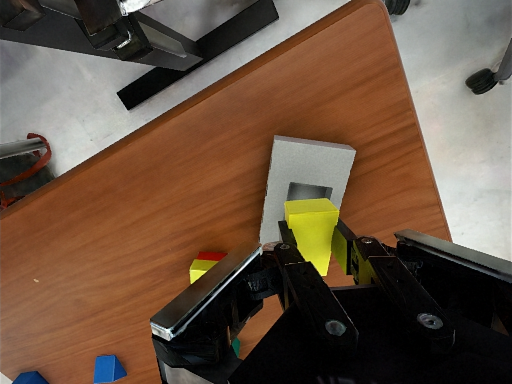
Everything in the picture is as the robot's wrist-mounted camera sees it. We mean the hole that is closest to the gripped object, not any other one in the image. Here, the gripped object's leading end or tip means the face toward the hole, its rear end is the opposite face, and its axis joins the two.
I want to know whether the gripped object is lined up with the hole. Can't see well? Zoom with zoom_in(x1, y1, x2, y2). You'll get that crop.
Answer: zoom_in(230, 160, 380, 310)
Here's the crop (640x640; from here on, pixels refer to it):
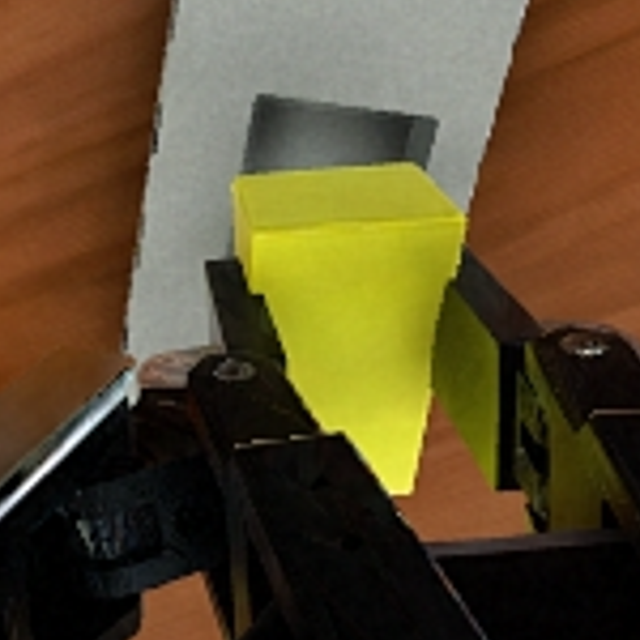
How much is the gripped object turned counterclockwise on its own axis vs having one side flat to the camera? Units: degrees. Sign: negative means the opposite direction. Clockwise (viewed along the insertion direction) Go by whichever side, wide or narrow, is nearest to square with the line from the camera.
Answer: -20
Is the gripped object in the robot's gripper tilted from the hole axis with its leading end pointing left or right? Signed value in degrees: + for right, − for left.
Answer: -6
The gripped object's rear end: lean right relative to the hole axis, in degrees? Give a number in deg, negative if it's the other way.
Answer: +6
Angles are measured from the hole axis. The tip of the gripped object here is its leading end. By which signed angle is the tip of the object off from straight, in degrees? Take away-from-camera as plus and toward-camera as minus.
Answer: +6°
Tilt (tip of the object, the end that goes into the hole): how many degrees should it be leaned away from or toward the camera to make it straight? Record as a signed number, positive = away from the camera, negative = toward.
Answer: -6°
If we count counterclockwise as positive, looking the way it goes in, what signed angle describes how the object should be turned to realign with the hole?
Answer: -11°
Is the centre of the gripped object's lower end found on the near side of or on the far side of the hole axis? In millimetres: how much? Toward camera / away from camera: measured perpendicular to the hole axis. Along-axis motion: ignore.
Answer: Far side, 0.3 mm
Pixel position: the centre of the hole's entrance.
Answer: [313, 258]
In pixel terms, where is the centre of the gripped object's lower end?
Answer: [326, 335]
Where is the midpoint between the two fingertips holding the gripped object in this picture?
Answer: [332, 306]
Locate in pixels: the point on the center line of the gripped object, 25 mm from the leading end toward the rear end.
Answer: [360, 412]
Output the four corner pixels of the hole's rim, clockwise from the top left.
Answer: [255, 92], [439, 118], [363, 405], [201, 382]
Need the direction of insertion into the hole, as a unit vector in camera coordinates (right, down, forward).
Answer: [0.07, -0.39, 0.92]
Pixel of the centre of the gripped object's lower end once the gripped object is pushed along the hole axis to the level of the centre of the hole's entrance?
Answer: [311, 260]
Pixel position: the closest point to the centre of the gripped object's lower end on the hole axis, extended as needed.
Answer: [329, 334]
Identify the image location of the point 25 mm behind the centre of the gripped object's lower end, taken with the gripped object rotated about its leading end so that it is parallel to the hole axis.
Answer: [346, 431]
